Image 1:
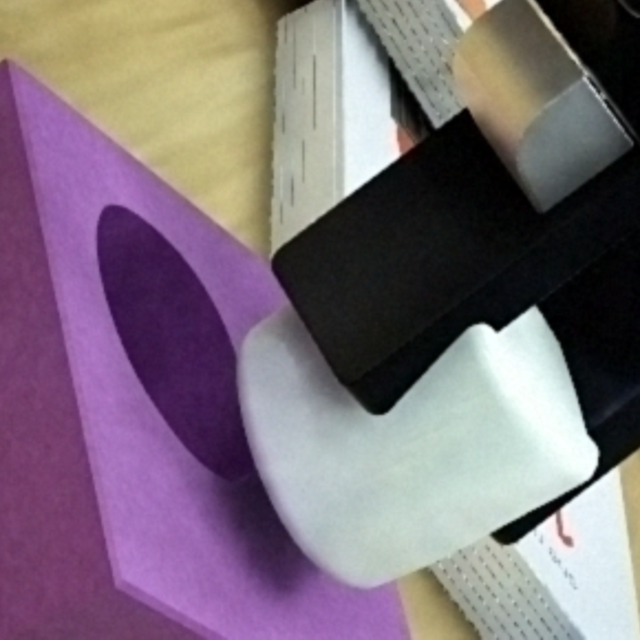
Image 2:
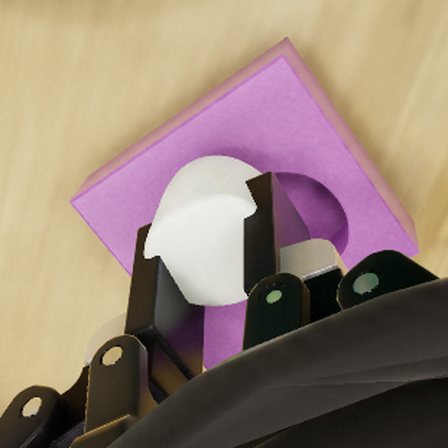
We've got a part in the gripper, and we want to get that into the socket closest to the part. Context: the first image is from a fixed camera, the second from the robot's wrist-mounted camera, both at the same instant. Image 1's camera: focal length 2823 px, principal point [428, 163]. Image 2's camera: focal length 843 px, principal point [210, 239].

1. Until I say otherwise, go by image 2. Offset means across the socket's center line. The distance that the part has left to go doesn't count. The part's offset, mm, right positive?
-16.6 mm
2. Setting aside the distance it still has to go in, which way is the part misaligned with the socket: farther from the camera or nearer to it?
Nearer
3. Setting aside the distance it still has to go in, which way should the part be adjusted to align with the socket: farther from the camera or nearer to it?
Farther
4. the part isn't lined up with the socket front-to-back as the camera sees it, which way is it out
forward, toward the camera
